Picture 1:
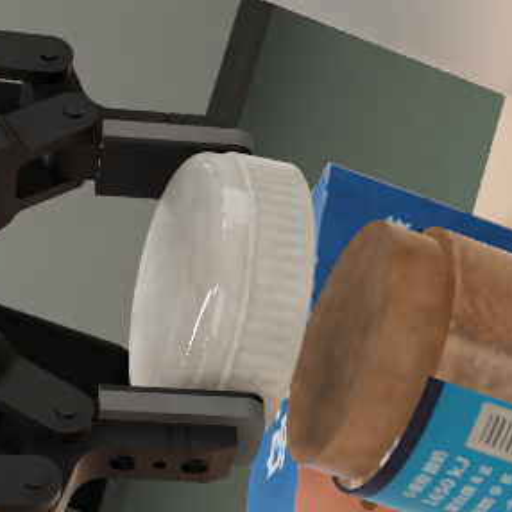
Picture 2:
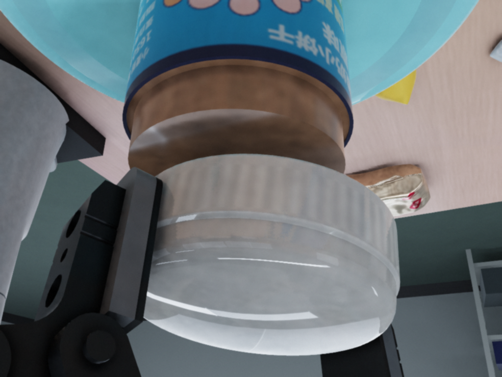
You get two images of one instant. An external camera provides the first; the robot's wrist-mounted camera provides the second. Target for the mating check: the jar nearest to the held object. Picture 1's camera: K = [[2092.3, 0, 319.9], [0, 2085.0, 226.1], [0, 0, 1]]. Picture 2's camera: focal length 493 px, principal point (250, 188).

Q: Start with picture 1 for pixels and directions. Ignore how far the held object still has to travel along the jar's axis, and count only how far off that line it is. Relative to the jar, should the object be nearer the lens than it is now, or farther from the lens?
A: Nearer
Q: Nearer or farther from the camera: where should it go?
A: nearer
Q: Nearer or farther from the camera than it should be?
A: farther
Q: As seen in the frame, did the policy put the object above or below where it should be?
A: Above
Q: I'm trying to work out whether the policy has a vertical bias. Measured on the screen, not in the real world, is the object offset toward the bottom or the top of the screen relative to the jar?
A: Top
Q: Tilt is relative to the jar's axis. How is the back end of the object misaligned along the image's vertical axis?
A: Tilted down
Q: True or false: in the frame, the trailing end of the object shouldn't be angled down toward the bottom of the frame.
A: True
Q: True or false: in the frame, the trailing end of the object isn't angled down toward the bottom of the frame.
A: False
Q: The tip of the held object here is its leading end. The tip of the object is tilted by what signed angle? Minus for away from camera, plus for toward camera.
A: -4°
